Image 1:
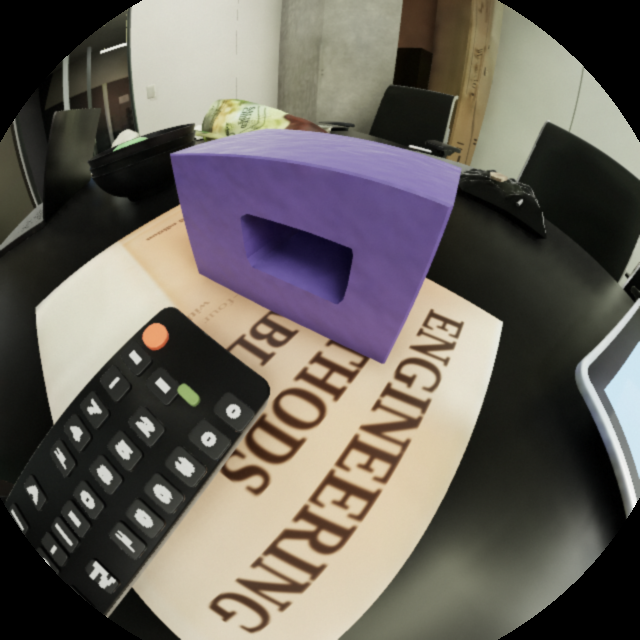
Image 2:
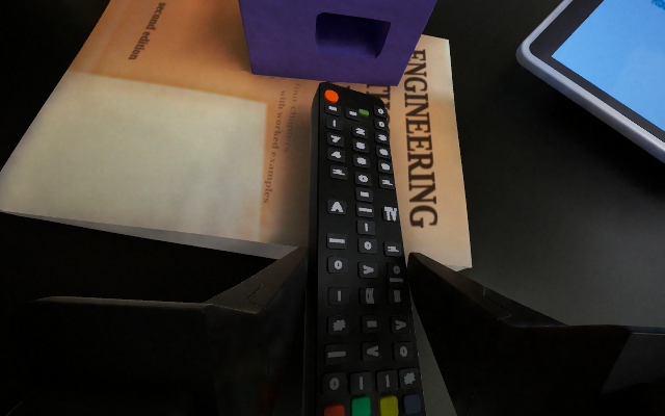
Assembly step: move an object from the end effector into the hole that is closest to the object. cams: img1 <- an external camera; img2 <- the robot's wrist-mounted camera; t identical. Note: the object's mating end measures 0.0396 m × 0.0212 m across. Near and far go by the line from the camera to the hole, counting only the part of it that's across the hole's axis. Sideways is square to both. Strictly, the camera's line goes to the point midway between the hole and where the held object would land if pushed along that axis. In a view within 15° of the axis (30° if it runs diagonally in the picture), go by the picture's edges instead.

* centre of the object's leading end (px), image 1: (220, 354)
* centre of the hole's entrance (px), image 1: (289, 257)
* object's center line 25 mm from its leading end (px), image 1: (162, 420)
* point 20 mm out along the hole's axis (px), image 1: (247, 294)
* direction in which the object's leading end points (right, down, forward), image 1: [0.51, -0.64, 0.57]
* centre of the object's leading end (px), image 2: (346, 101)
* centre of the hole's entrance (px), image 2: (350, 37)
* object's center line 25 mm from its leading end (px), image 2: (348, 138)
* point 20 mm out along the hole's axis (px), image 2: (352, 62)
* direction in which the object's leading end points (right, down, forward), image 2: [-0.02, -0.94, 0.35]
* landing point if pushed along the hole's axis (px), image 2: (344, 59)
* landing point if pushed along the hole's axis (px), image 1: (287, 287)

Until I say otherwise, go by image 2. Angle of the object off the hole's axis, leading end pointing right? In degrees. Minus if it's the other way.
1

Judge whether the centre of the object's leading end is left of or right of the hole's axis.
left

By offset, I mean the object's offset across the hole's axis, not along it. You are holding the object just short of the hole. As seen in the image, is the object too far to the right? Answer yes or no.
No

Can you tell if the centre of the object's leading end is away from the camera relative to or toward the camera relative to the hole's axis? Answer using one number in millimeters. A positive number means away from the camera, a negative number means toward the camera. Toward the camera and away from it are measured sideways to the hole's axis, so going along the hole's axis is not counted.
13

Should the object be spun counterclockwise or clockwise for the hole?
Counterclockwise

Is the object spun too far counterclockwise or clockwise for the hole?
Clockwise

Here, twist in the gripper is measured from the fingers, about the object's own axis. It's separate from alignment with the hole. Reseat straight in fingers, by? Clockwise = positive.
-20°

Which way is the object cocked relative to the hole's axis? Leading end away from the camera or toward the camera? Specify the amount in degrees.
1° toward

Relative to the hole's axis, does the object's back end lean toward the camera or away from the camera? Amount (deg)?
1° away
